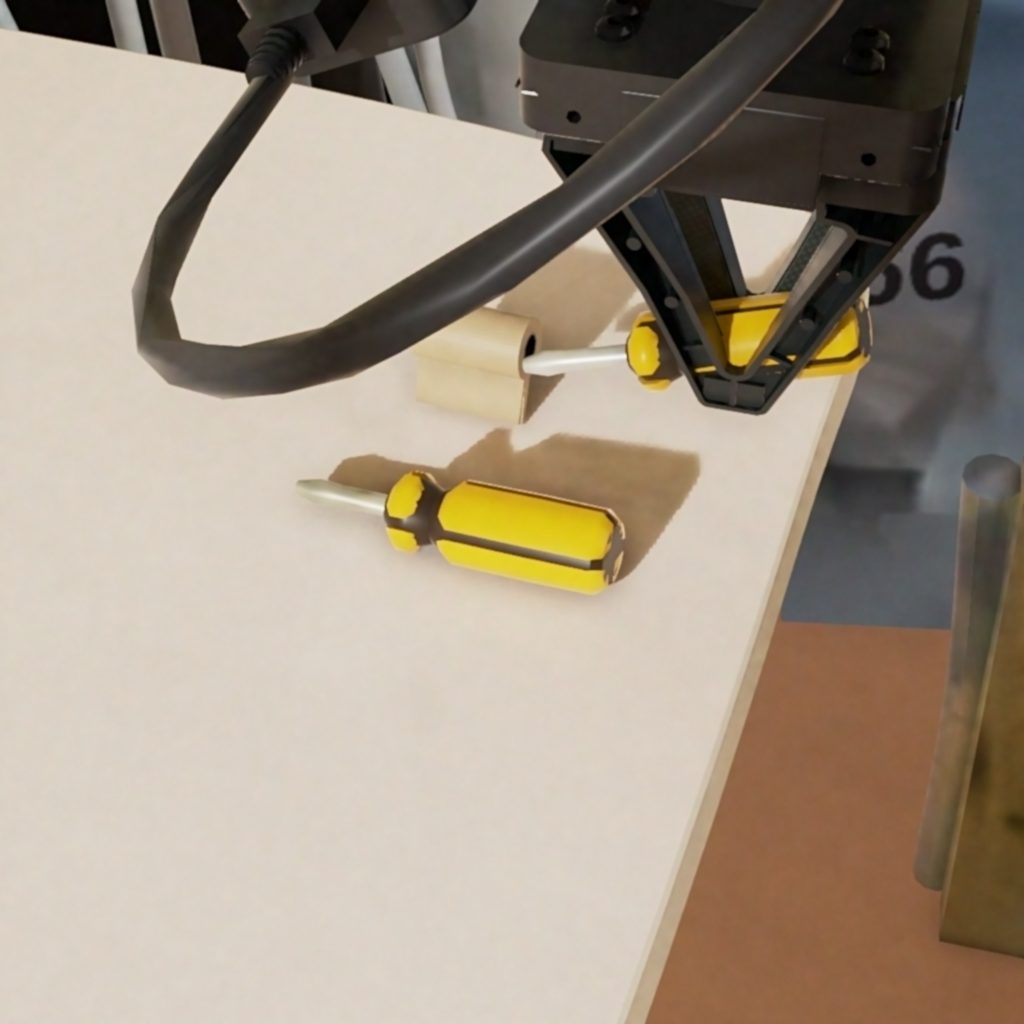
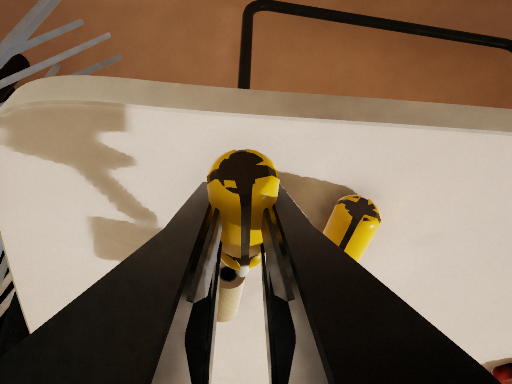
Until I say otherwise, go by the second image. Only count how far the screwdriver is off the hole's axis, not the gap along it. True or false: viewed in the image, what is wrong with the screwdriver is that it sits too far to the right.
True

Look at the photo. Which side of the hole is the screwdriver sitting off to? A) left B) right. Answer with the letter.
B

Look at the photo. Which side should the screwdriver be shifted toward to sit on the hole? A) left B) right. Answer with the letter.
A

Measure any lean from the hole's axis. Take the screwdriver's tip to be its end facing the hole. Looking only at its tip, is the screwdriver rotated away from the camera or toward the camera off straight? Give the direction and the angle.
Away from the camera, 18°

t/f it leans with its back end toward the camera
true

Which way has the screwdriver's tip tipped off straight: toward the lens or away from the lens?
Away from the lens, by 18°.

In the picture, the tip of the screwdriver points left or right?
right

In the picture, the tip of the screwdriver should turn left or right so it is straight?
left
